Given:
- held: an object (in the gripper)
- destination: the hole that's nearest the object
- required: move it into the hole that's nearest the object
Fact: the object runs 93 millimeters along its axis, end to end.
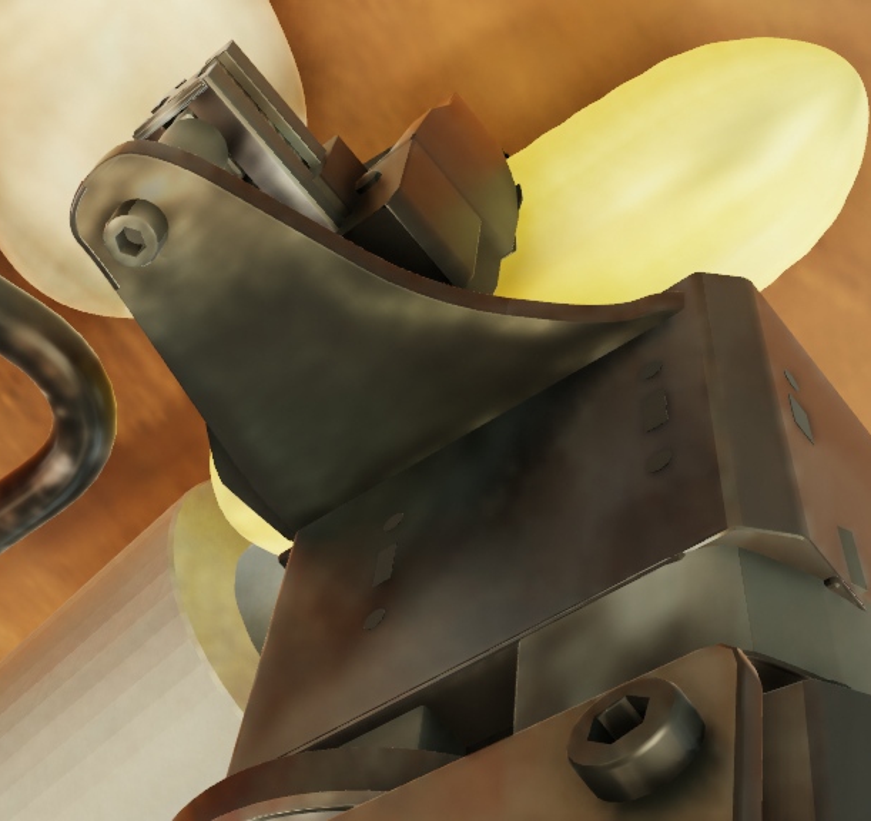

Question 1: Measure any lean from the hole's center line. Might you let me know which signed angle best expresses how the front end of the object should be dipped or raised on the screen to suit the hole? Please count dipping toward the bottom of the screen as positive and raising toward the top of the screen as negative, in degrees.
+5°

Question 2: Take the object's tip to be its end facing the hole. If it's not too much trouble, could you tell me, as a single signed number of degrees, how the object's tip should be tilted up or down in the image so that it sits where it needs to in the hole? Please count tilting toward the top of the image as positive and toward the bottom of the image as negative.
-5°

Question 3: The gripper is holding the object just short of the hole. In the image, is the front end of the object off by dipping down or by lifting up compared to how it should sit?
up

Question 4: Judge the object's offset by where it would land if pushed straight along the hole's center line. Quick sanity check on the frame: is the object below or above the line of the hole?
Above

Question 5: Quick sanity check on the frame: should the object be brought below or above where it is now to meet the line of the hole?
Below
